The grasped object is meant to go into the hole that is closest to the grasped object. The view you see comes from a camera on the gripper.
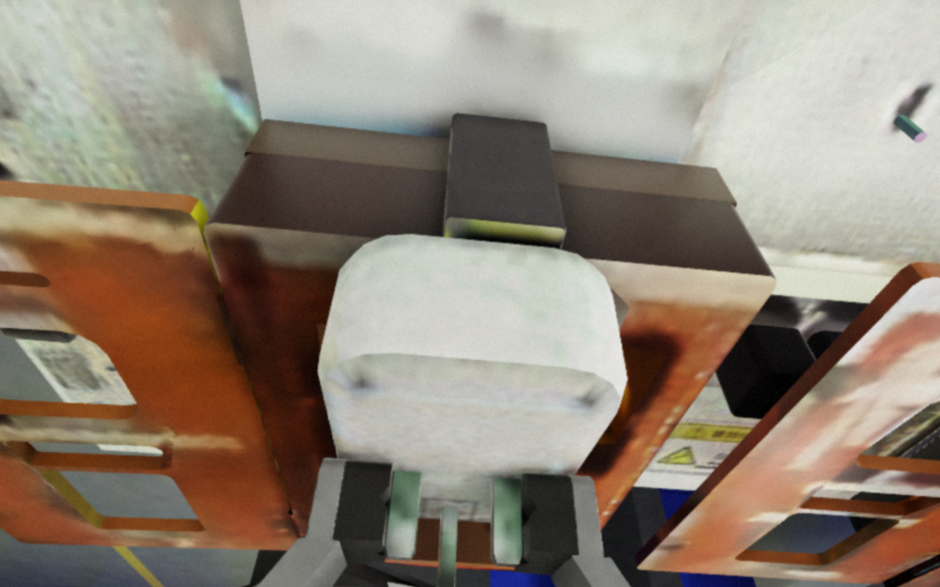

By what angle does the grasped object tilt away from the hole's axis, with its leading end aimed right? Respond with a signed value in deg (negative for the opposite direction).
1
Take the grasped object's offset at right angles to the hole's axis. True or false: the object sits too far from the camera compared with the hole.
False
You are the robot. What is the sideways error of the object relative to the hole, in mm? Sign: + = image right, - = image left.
-6 mm
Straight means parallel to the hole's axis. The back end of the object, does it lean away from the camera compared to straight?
Yes
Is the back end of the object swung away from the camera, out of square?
Yes
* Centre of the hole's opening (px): (484, 392)
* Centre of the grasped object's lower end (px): (463, 352)
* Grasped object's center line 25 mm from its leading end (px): (460, 443)
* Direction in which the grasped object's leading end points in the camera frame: [0.03, -0.82, 0.57]
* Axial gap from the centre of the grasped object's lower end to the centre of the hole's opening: 6 mm
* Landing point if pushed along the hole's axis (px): (464, 335)
